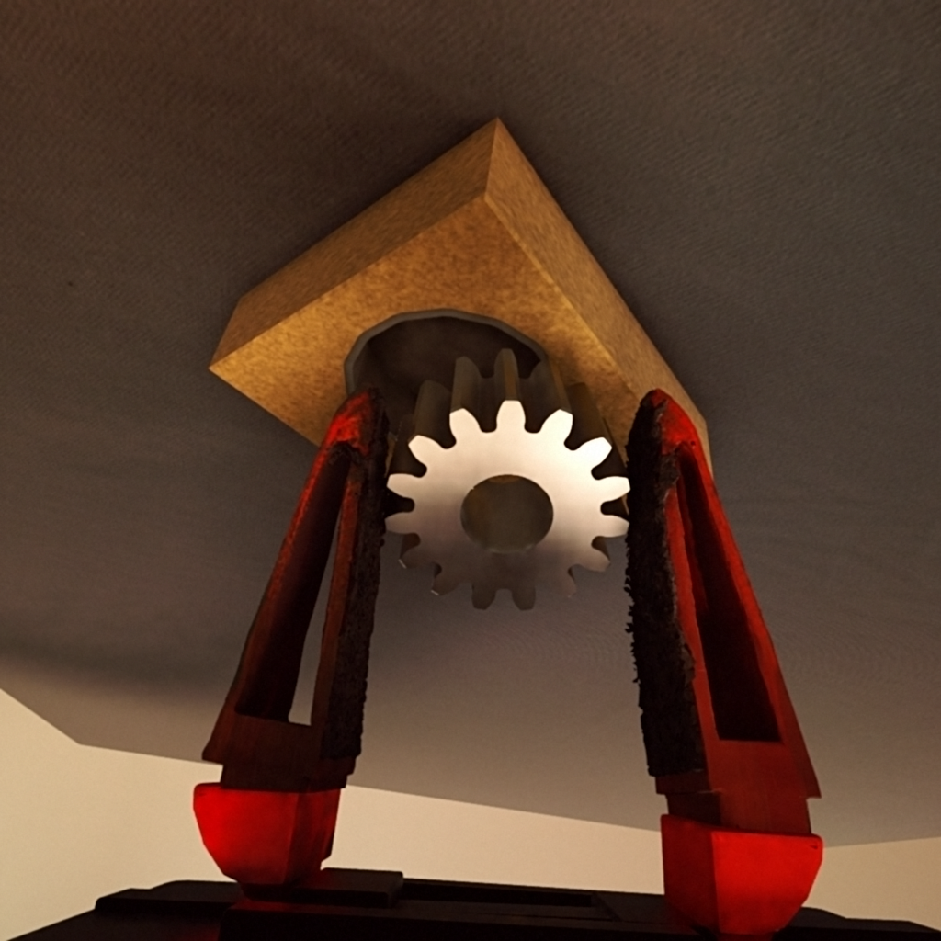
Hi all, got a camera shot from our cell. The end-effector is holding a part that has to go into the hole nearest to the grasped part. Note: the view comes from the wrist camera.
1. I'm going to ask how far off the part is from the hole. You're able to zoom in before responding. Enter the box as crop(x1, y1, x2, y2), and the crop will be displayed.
crop(240, 110, 770, 640)
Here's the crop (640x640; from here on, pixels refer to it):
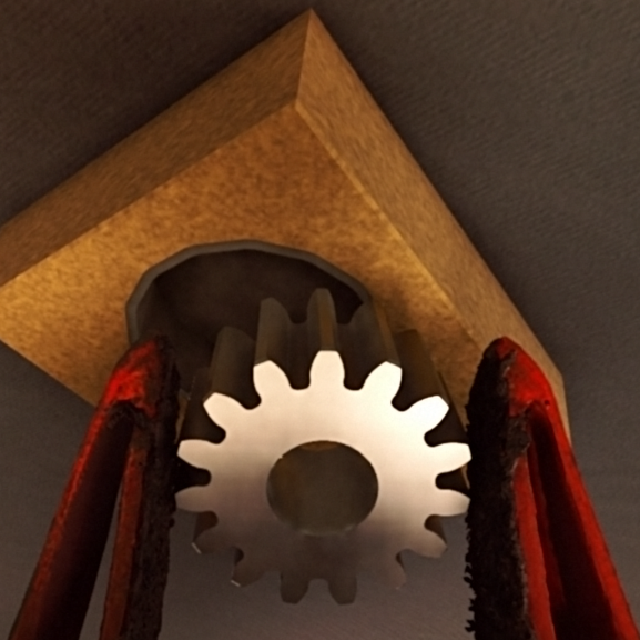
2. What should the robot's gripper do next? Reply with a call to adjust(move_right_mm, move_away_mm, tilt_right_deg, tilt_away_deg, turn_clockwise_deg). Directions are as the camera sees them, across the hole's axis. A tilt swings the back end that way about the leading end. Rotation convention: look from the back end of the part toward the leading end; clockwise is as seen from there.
adjust(-11.8, 0.2, -3, 27, 0)
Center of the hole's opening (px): (256, 343)
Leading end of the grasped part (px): (317, 410)
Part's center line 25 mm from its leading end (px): (322, 489)
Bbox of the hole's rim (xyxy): [137, 250, 378, 416]
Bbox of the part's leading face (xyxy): [192, 287, 442, 514]
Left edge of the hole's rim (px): (135, 327)
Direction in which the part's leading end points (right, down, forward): [0.02, -0.47, 0.88]
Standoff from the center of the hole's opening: 13 mm
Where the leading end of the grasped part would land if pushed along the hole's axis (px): (322, 350)
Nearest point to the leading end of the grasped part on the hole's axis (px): (247, 401)
